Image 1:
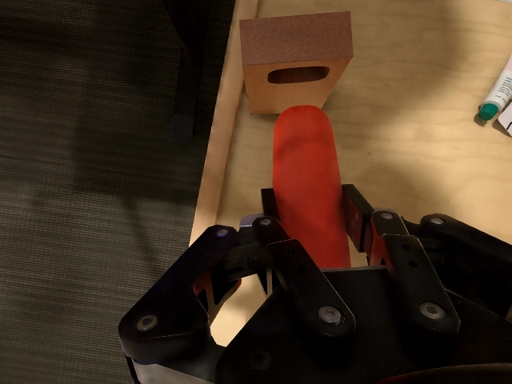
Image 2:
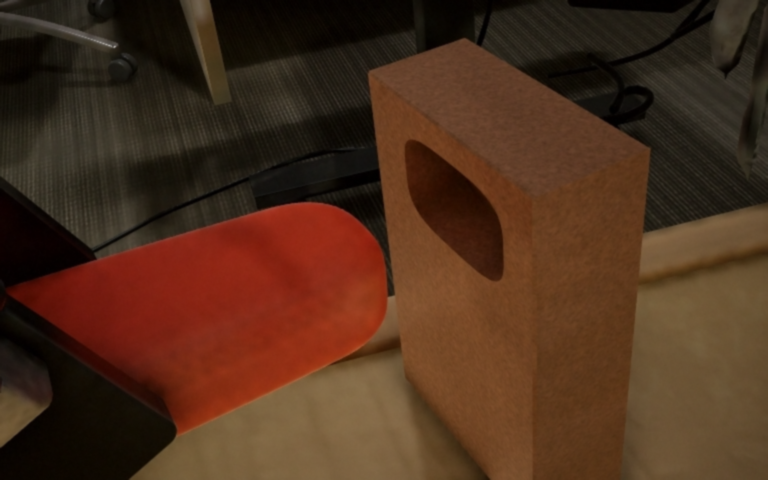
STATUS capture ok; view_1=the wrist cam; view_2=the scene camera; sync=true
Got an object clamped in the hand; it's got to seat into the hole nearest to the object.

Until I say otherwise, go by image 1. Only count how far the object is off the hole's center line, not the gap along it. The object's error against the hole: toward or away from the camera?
Away
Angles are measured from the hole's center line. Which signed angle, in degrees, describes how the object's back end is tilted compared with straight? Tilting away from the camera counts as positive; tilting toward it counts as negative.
-3°
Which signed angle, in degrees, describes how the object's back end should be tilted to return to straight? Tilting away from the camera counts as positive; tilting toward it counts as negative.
+3°
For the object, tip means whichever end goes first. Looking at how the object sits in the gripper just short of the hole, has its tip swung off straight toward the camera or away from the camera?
Its tip has swung 3° away from the camera.
